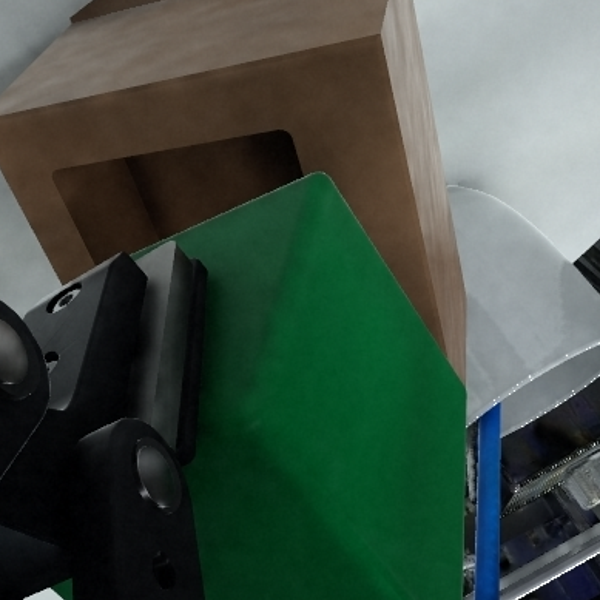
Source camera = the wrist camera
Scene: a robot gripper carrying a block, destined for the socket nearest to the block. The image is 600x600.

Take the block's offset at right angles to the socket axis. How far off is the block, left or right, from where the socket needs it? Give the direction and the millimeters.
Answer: 17 mm right

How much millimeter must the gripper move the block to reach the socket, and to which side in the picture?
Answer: 17 mm to the left

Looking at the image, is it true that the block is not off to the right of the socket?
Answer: No

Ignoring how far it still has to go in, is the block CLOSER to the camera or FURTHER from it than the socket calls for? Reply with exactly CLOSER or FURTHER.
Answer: CLOSER

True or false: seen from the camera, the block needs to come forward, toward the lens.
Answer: False

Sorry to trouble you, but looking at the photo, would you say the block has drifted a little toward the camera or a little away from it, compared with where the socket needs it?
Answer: toward

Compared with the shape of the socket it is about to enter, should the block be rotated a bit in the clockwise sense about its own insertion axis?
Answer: Yes

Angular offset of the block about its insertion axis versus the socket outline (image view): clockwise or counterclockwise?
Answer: counterclockwise
